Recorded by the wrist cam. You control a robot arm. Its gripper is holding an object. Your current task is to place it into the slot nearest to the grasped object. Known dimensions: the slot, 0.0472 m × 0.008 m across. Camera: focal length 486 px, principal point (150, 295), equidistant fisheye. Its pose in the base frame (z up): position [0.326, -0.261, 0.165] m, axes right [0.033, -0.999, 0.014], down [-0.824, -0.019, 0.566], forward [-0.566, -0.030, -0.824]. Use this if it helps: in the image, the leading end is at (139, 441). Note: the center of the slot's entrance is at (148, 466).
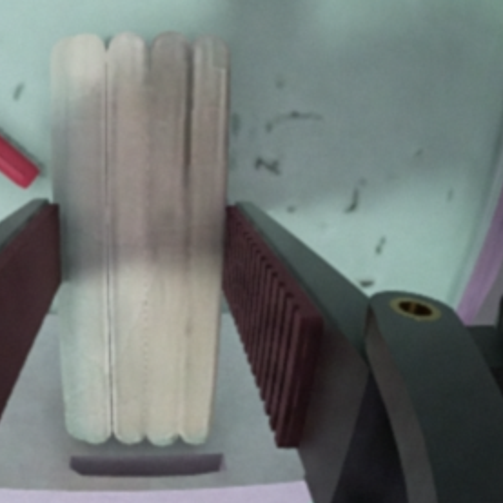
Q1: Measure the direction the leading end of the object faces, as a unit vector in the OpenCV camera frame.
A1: [-0.01, 0.95, 0.32]
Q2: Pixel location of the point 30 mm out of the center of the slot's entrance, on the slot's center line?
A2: (151, 398)
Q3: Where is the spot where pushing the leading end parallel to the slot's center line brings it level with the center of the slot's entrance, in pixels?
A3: (139, 447)
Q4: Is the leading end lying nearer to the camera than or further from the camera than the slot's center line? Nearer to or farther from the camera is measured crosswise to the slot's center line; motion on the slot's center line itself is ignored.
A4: Further
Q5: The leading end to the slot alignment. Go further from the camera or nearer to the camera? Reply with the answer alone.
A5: Nearer
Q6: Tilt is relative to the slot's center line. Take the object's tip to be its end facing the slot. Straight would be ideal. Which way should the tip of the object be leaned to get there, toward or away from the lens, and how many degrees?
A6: Away from the lens, 16°
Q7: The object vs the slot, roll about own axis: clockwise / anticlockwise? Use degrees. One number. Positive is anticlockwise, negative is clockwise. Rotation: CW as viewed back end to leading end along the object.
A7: -3
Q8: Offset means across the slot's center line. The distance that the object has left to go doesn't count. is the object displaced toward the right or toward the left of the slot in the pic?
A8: toward the left
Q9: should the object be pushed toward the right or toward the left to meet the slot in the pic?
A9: toward the right
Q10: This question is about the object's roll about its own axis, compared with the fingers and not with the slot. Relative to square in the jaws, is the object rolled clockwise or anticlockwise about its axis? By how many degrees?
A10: 0°
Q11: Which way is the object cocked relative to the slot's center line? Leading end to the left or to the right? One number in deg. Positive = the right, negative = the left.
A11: +2
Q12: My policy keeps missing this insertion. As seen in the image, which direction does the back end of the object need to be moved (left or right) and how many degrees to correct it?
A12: Right, 2 degrees
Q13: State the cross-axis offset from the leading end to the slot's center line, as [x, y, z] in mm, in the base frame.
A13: [0.0, -2.7, 7.2]
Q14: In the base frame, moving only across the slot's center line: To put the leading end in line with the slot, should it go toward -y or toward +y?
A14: -y
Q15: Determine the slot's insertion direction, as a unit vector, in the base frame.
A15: [-1.00, 0.00, 0.00]
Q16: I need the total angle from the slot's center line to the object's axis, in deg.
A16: 16
